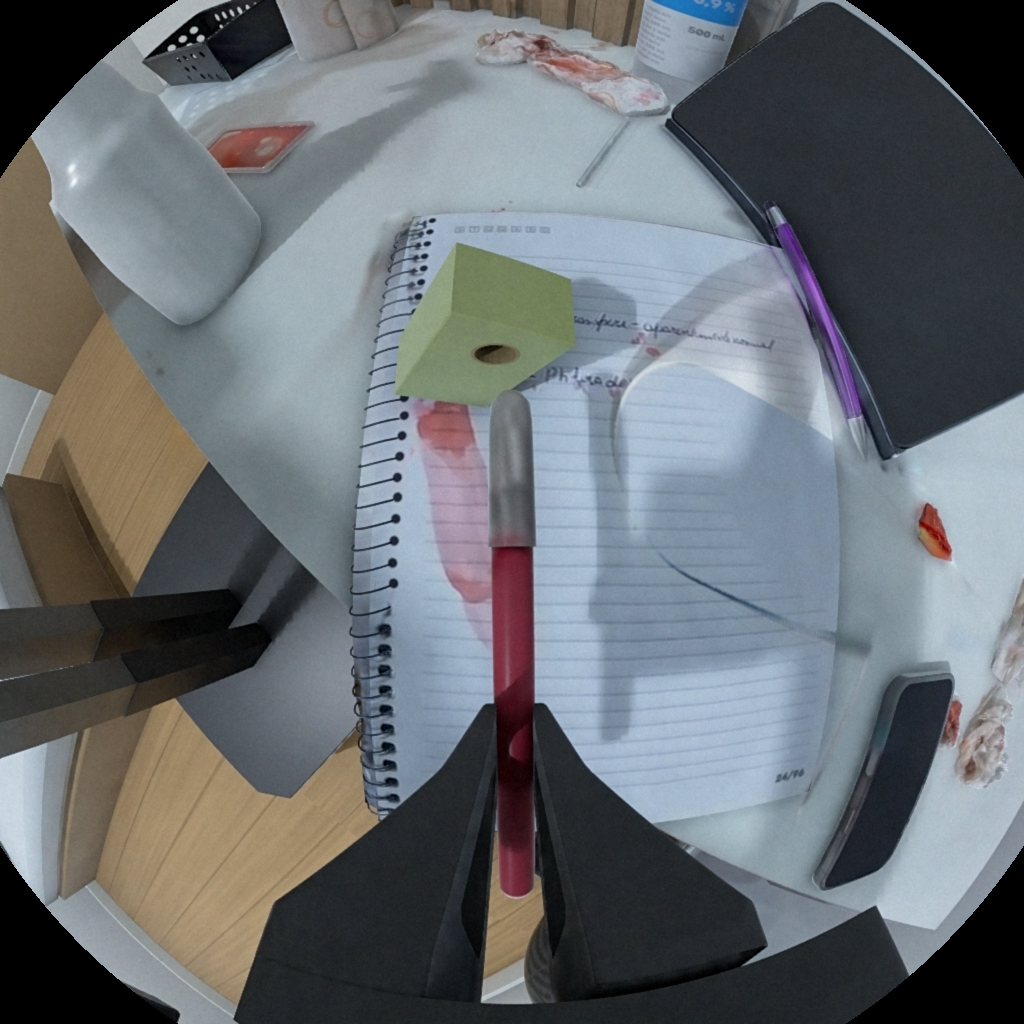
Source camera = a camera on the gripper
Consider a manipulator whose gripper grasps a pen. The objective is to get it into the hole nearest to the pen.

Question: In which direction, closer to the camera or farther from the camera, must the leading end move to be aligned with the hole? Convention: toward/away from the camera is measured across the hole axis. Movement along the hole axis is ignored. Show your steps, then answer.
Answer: Leading end at (510, 392), hole at (495, 354)
Gap along the axis ≈ 13.9 mm
Pushed straight in, it lands at (510, 346)
Its miss has a component of 8.7 px closer to the camera
Scale that way ≈ 1.6 px/mm
Offset = 8.7 / 1.6 = 5.4 mm
Answer: Farther
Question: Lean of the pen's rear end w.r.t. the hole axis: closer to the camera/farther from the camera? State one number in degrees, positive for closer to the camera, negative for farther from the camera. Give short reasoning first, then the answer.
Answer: If it were straight, the pen would be seen about 68° from end-on
It's seen about 66° from end-on
Its rear end leans 68 - 66 = 2° closer to the camera, so its leading end points farther from the camera
Answer: 2
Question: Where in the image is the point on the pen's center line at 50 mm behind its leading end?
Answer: (512, 585)
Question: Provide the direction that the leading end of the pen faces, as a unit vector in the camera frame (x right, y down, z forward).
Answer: [-0.01, -0.99, 0.13]
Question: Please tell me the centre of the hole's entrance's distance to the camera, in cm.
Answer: 12.3 cm
